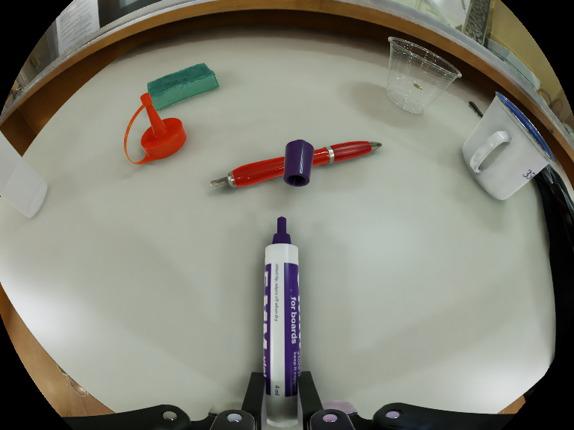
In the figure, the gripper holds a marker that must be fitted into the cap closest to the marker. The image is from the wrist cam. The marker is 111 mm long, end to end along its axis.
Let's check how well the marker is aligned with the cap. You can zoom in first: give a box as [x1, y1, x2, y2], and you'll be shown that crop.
[250, 160, 380, 290]
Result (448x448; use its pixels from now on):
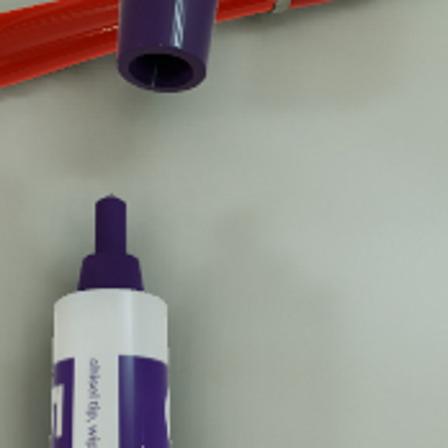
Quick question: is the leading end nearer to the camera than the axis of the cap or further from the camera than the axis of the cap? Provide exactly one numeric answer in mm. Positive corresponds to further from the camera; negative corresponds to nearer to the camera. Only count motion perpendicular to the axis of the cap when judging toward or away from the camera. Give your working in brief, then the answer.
Leading end at (110, 193), cap at (161, 71)
Gap along the axis ≈ 22.0 mm
Pushed straight in, it lands at (126, 77)
Its miss has a component of 10.1 px further from the camera
Scale that way ≈ 2.96 px/mm
Offset = 10.1 / 2.96 = 3.4 mm
So: 3.4
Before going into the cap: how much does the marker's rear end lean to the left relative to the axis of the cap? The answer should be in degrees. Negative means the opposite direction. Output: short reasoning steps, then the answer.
Leading end at (110, 193)
30 mm back along its center line: (110, 376)
If it were straight, that would be at (86, 378)
The difference has a component of 23.5 px to the right
At about 6.75 px/mm, that's 23.5 / 6.75 = 3.5 mm
Its rear end leans asin(3.5 / 30) = 7° that way, so its leading end points to the left
So: -7
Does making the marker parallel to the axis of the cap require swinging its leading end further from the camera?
no
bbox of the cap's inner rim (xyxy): [128, 53, 194, 87]
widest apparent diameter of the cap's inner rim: 66 px
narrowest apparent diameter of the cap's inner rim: 34 px
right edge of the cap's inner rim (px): (194, 75)
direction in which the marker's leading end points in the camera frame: [-0.01, -0.89, 0.46]
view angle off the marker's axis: 63°
